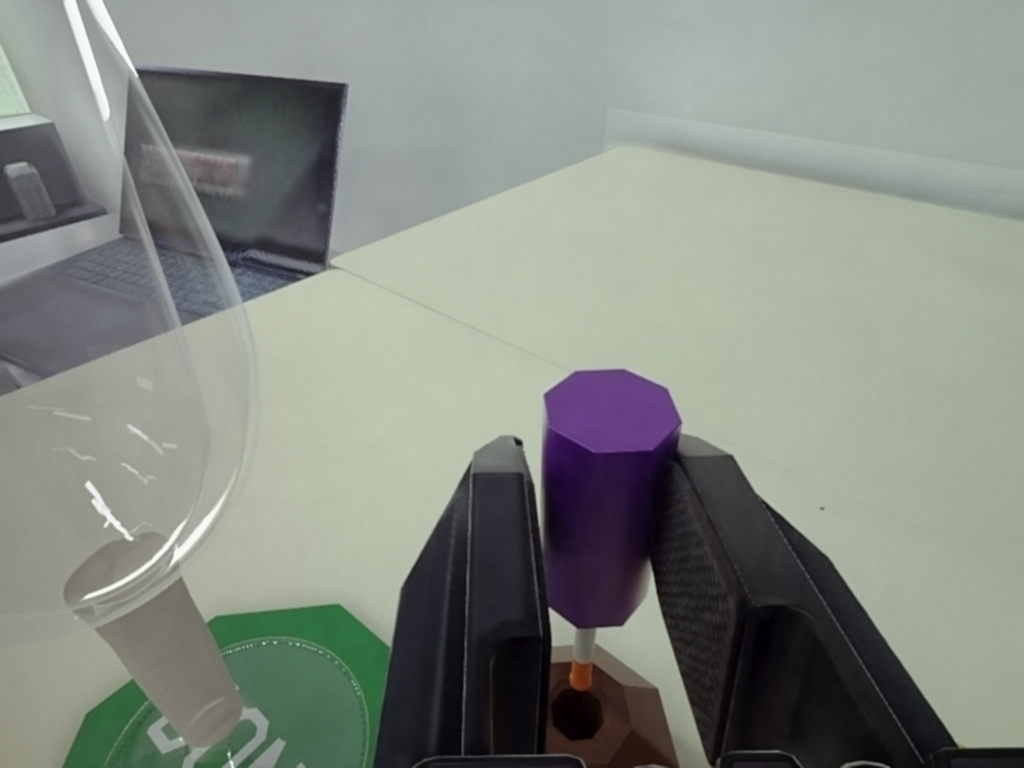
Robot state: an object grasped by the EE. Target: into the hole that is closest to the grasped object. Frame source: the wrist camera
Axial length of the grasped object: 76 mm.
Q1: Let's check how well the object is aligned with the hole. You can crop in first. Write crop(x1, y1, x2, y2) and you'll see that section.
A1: crop(450, 548, 670, 768)
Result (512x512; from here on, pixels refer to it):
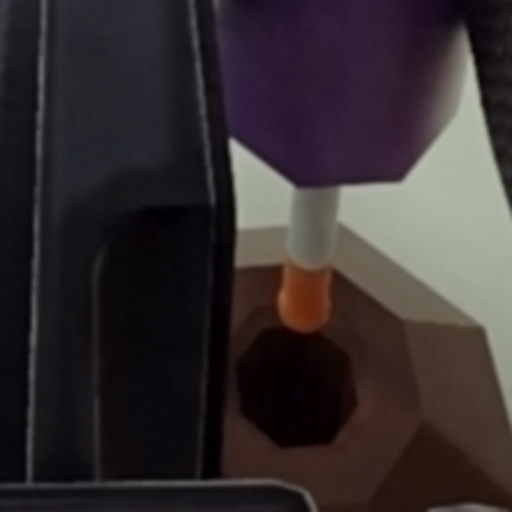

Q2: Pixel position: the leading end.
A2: (302, 317)

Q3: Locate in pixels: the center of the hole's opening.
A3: (296, 376)

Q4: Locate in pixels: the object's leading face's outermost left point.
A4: (279, 312)

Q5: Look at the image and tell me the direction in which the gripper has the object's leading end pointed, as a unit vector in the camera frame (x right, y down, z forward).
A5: [0.01, 0.80, 0.60]

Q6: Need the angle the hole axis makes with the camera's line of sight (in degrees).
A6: 26 deg

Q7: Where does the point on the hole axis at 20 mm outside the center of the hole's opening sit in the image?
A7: (310, 260)

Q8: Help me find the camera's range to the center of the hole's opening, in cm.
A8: 14.9 cm

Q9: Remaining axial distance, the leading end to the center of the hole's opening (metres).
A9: 0.0071 m

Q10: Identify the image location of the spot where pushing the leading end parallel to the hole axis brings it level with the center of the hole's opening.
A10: (298, 355)

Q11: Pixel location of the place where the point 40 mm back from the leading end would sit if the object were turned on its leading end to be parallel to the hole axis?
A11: (333, 40)

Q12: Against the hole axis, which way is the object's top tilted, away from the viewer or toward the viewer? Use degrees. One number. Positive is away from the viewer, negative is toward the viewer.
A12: -1

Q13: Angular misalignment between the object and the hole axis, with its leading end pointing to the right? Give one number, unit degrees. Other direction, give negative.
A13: 0

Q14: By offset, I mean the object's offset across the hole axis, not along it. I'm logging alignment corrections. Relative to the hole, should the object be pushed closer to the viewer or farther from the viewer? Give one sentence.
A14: It should be pushed closer to the viewer.

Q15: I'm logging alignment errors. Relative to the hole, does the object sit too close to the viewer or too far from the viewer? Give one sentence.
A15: It sits too far from the viewer.
